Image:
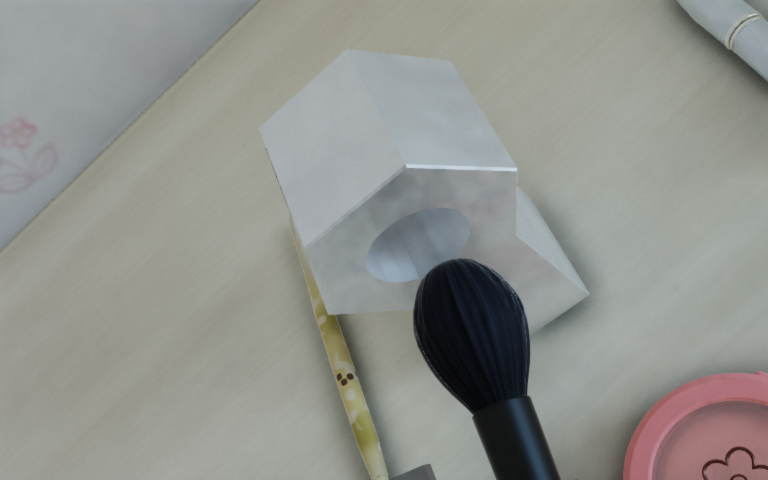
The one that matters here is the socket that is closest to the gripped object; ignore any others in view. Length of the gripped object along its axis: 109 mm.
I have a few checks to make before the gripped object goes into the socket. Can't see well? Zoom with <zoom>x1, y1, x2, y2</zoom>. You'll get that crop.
<zoom>290, 30, 740, 480</zoom>
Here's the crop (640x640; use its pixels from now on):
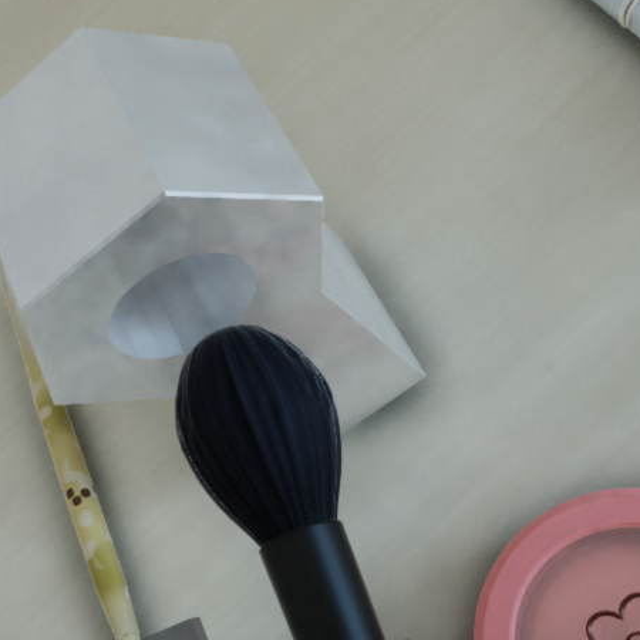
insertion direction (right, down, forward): [-0.34, -0.74, 0.58]
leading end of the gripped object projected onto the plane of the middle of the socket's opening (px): (211, 313)
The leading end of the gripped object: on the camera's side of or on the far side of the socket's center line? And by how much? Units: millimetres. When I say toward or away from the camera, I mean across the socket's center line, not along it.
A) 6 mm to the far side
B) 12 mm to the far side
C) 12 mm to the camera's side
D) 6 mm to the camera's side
A
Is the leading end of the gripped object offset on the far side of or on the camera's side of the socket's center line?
far side
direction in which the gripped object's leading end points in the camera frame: [-0.31, -0.86, 0.40]
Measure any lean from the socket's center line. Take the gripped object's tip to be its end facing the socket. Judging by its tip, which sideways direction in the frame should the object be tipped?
Left
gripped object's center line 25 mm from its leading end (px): (271, 463)
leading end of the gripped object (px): (221, 333)
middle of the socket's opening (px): (183, 307)
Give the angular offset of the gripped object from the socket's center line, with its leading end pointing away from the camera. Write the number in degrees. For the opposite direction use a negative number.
-11
